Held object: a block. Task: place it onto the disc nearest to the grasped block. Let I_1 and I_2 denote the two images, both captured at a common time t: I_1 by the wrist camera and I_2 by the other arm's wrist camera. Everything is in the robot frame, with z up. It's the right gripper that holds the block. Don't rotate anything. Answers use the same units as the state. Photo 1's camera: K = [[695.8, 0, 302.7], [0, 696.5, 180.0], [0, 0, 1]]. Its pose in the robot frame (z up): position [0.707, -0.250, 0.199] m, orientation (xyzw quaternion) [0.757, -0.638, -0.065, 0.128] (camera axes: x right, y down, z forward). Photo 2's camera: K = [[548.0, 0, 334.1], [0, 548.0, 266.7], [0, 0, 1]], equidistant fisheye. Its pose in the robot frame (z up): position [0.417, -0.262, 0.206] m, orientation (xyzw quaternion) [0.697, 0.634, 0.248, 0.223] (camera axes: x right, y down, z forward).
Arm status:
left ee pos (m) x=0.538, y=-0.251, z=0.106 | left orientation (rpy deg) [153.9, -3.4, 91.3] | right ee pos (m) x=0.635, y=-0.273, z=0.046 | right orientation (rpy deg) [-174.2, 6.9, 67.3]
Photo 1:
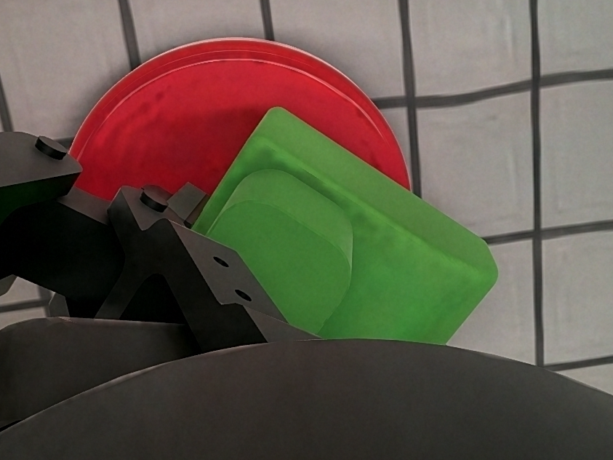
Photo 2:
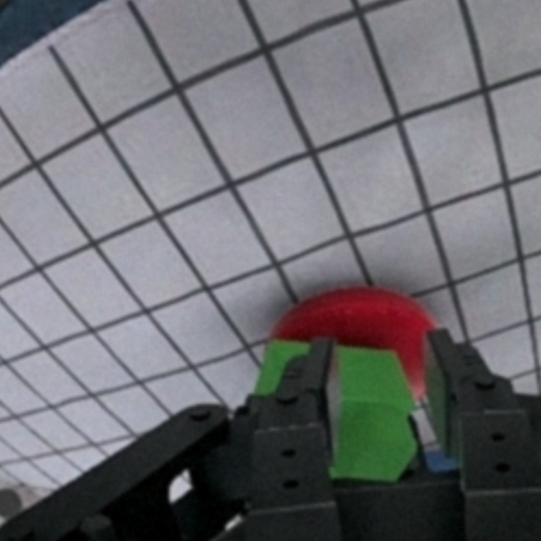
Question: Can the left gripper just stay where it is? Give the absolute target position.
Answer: x=0.538, y=-0.251, z=0.106
